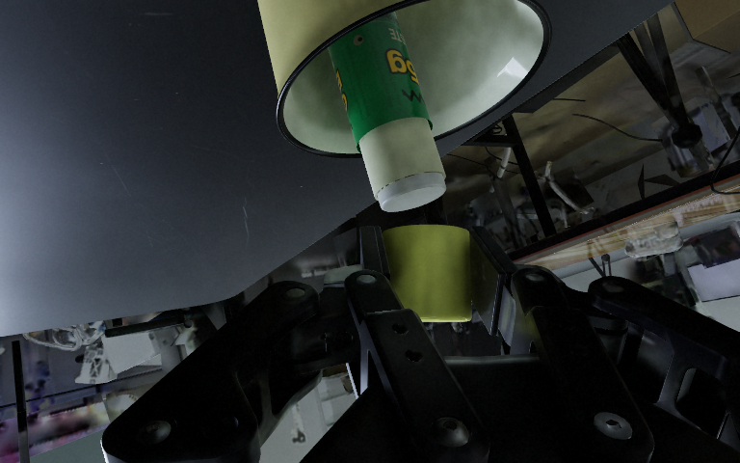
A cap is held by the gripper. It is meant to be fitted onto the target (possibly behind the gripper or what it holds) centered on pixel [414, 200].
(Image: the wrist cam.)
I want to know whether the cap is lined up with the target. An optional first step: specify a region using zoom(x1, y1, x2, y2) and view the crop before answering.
zoom(310, 110, 540, 340)
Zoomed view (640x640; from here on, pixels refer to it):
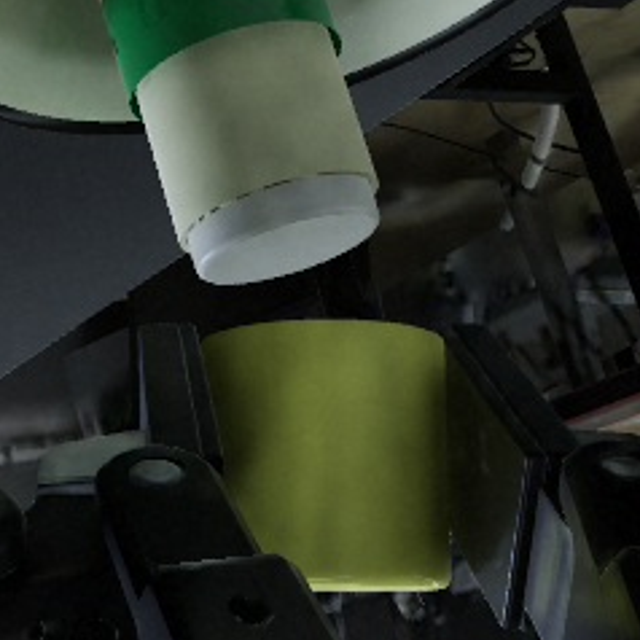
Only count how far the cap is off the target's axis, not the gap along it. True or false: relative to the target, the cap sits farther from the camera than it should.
False
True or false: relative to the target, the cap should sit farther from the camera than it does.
True
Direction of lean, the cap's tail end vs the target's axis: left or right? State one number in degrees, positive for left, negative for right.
16
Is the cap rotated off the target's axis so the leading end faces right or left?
Right
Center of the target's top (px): [289, 251]
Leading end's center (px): [320, 345]
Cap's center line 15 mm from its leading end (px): [322, 465]
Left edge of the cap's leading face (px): [200, 348]
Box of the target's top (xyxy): [199, 211, 382, 286]
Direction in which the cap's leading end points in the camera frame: [0.01, -0.98, 0.21]
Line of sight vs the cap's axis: 78°
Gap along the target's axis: 1.4 cm
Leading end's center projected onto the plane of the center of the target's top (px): [288, 241]
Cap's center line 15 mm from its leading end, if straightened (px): [355, 460]
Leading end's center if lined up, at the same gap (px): [320, 352]
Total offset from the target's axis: 0.4 cm
